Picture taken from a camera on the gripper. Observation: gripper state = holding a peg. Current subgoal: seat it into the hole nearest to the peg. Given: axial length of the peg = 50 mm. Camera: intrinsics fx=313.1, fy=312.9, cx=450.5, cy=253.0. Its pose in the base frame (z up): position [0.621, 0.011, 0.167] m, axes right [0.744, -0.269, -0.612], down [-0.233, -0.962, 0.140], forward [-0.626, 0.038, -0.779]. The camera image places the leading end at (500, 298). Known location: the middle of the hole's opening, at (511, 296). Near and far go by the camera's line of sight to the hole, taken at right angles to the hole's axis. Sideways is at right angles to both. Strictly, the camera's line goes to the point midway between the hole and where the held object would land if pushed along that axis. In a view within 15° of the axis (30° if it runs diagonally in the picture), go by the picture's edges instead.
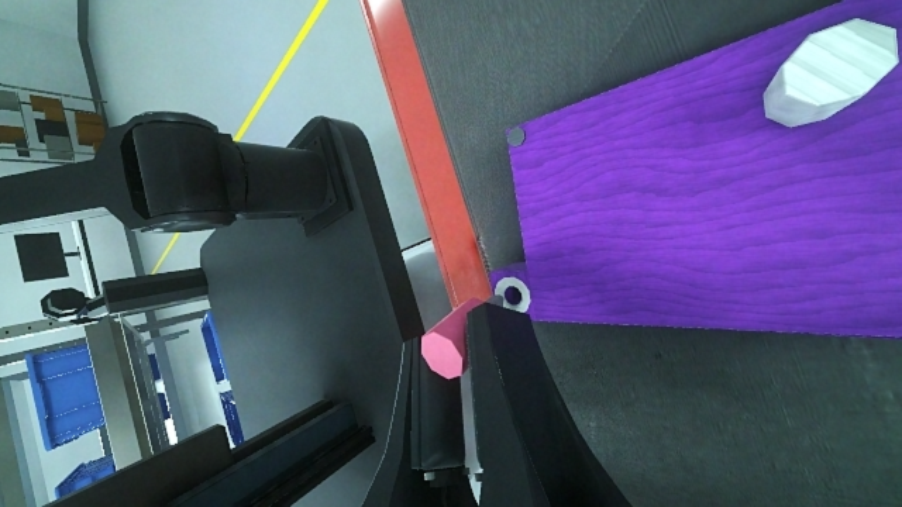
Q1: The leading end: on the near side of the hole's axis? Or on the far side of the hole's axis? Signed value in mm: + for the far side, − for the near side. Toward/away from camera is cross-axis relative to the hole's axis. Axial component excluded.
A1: 4.3

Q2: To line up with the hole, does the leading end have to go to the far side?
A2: No

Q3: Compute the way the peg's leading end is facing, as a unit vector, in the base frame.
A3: [0.02, 0.19, -0.98]

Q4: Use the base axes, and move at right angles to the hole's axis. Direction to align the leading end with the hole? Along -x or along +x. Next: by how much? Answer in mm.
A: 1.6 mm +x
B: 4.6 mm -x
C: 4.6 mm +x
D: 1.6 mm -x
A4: C

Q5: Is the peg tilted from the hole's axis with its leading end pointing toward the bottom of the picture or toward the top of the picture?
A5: Up

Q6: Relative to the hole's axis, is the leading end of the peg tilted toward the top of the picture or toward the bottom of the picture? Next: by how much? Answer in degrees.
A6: 10 degrees up

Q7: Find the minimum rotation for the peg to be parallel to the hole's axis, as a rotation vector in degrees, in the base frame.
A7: [-11, 1, 0]
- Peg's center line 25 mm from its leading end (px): (474, 323)
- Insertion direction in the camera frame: [0.61, -0.14, 0.78]
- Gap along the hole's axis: 3.5 mm
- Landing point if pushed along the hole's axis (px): (503, 296)
